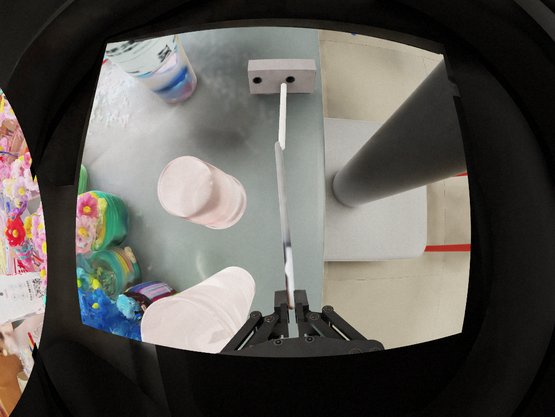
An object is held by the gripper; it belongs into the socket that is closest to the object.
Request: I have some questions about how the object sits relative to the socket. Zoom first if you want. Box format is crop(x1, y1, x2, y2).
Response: crop(240, 30, 340, 130)
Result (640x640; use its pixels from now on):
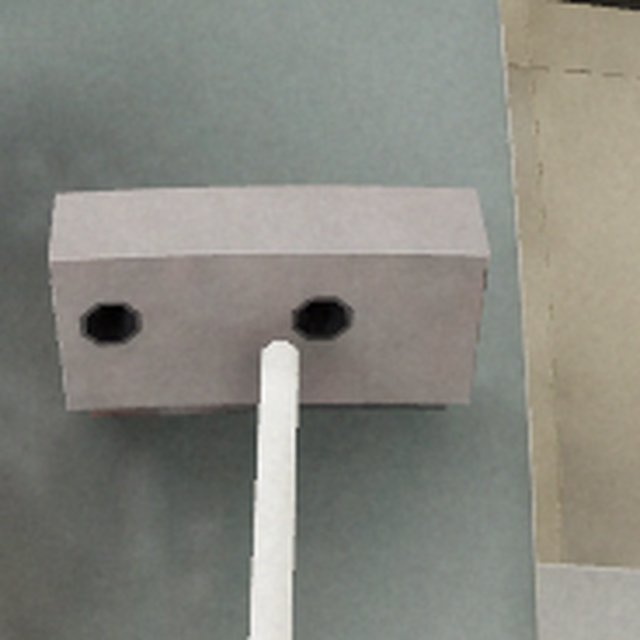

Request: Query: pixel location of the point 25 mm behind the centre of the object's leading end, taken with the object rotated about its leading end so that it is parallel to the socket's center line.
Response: (284, 442)

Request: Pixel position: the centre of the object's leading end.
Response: (279, 347)

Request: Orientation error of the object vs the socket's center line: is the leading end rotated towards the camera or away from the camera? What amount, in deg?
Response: 0.7 degrees away

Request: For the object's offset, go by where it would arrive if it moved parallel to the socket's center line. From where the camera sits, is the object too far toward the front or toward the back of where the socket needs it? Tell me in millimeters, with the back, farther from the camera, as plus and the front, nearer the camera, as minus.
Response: +3.5 mm

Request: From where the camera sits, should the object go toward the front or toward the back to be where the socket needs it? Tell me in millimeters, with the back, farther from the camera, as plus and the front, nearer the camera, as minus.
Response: -3.5 mm

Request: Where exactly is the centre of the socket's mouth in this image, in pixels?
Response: (322, 319)

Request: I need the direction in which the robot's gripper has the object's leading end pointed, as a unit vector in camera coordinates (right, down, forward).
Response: [-0.03, -0.92, 0.39]

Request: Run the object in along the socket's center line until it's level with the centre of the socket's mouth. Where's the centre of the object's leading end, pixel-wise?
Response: (279, 337)

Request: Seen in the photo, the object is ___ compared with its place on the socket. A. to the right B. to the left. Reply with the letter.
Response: B

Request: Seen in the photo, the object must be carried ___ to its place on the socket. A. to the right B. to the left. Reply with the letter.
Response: A

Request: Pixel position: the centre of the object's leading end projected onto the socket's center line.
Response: (323, 329)

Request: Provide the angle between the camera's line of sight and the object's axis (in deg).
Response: 38.4

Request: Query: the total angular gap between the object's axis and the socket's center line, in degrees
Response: 0.9
